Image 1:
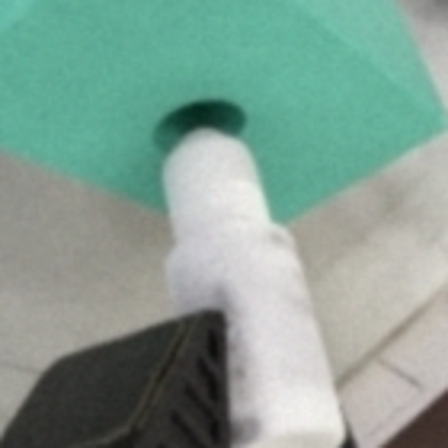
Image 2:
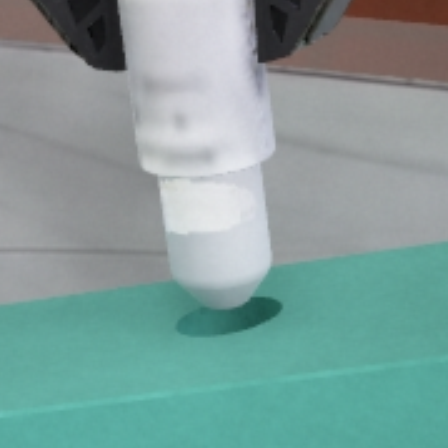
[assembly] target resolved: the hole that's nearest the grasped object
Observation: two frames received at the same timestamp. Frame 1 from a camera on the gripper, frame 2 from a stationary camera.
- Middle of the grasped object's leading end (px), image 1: (200, 140)
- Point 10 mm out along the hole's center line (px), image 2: (213, 248)
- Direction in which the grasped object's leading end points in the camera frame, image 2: [0.16, 0.95, 0.26]
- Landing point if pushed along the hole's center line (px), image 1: (198, 130)
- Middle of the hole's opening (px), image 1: (199, 129)
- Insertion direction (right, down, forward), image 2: [0.24, 0.95, 0.20]
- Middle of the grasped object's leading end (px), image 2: (225, 302)
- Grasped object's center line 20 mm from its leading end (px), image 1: (227, 248)
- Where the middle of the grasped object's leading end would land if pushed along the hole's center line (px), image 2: (228, 315)
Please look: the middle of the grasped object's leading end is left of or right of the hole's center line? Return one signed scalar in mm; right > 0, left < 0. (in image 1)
-0.3
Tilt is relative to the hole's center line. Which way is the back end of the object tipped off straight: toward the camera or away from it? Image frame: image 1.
The back end is tipped toward the camera.
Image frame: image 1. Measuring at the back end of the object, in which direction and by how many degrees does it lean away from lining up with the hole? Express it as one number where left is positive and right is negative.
+1.8°
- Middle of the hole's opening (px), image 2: (228, 316)
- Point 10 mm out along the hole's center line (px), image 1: (214, 183)
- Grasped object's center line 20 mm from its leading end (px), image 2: (208, 165)
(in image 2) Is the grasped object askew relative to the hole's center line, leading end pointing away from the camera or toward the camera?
Away
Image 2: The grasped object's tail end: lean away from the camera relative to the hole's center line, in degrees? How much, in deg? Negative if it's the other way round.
-2.8
